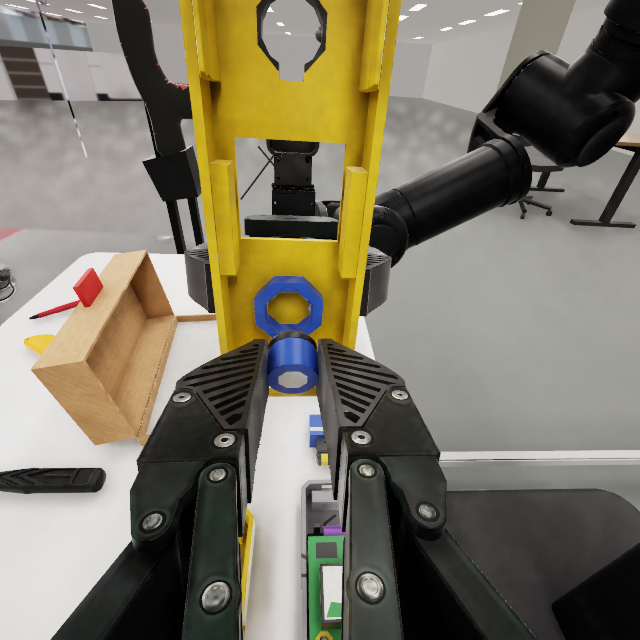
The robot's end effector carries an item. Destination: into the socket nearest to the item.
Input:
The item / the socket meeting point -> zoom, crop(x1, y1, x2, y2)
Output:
crop(230, 280, 380, 430)
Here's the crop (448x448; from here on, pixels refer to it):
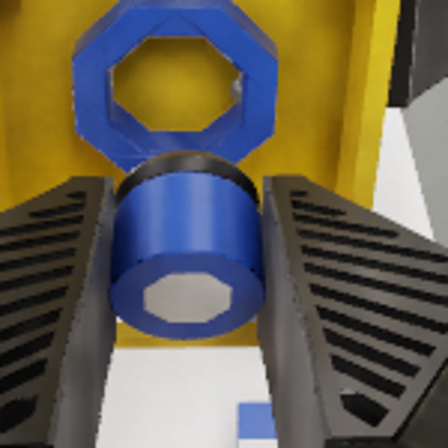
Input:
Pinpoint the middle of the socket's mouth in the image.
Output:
(175,99)
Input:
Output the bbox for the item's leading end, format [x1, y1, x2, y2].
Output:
[118, 146, 254, 233]
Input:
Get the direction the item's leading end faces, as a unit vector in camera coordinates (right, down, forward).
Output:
[-0.06, -0.72, 0.69]
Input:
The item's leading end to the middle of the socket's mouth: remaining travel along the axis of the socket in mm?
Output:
29.5 mm
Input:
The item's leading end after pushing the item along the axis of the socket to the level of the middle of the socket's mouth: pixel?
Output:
(186,95)
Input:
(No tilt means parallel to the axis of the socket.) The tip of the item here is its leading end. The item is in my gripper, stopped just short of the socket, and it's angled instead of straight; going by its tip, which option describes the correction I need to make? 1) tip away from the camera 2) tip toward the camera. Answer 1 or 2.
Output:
1
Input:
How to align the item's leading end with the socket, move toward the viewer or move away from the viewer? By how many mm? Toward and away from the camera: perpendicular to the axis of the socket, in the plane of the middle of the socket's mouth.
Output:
Away, 0.7 mm
